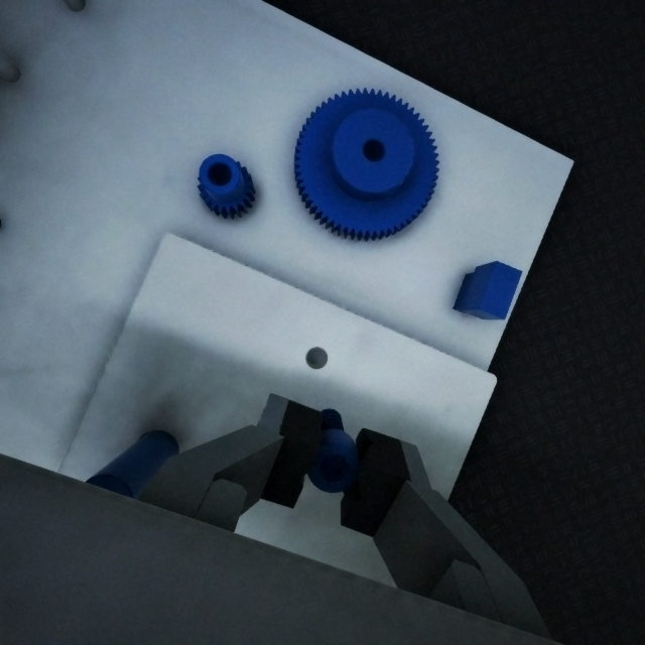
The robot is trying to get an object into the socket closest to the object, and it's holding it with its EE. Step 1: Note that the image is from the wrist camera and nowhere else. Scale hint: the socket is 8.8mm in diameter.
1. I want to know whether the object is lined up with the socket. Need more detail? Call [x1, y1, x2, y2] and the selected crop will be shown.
[210, 310, 400, 500]
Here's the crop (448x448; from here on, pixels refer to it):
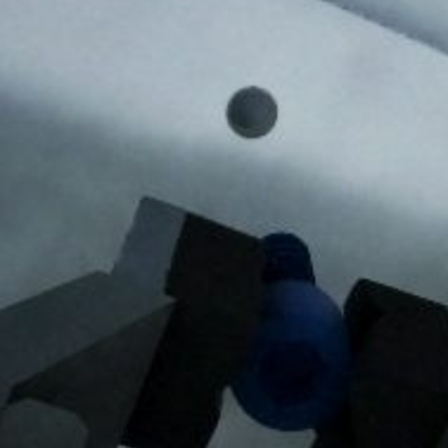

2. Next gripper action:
Tilt the object's back end 4° to the right and 6° toward the top of the picture, pivoting on its leading end. Shift the object 2 mm to the left and 16 mm toward the top of the picture. Then slide it straight in.

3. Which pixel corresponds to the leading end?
[280, 259]

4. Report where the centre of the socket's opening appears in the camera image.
[252, 112]

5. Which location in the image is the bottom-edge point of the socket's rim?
[252, 138]

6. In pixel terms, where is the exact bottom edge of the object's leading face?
[279, 289]

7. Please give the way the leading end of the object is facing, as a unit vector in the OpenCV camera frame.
[-0.02, -0.11, 0.99]

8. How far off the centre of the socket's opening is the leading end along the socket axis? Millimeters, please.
Can't tell exactly when looking along the axis: about 25 to 40 mm. A look from the side would settle it.

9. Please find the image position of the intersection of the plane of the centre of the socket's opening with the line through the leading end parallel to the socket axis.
[261, 205]
